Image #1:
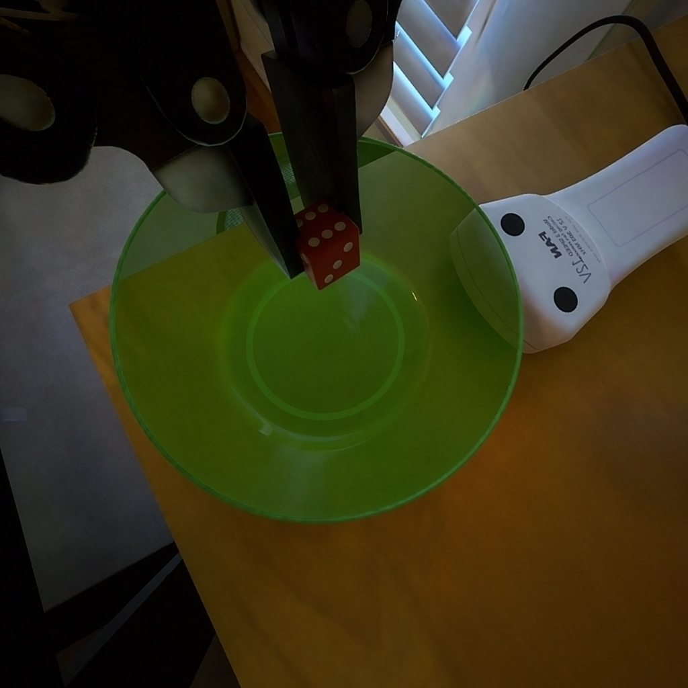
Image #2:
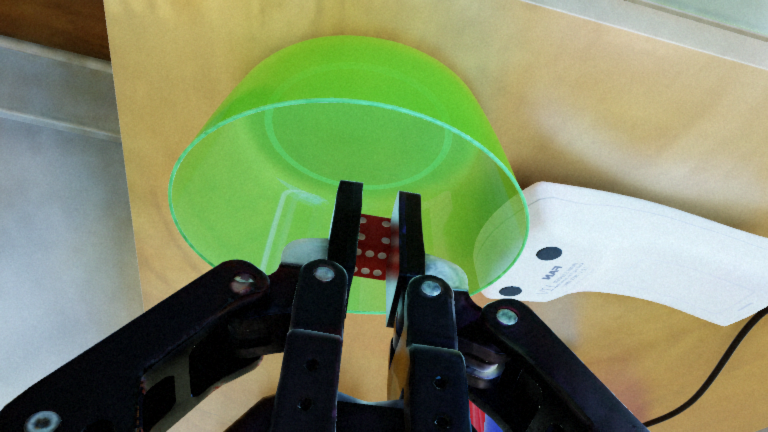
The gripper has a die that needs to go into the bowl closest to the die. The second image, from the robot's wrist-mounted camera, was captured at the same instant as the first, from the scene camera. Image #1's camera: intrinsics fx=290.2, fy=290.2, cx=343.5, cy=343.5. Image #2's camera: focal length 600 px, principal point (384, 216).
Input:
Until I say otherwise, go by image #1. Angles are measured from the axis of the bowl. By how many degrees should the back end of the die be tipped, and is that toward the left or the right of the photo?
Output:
8°, toward the right.
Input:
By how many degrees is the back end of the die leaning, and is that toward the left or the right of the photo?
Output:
8°, toward the left.
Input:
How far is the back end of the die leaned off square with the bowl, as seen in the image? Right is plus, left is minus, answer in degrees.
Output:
-8°
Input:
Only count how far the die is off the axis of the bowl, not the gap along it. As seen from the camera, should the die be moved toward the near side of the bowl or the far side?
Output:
near
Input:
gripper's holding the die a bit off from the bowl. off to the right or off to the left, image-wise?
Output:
to the right
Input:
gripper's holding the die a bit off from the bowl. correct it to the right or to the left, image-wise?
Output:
to the left
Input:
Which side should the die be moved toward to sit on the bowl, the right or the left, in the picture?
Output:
left
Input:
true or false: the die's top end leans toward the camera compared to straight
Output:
false
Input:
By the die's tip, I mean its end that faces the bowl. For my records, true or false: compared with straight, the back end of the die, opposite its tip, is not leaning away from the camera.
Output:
False
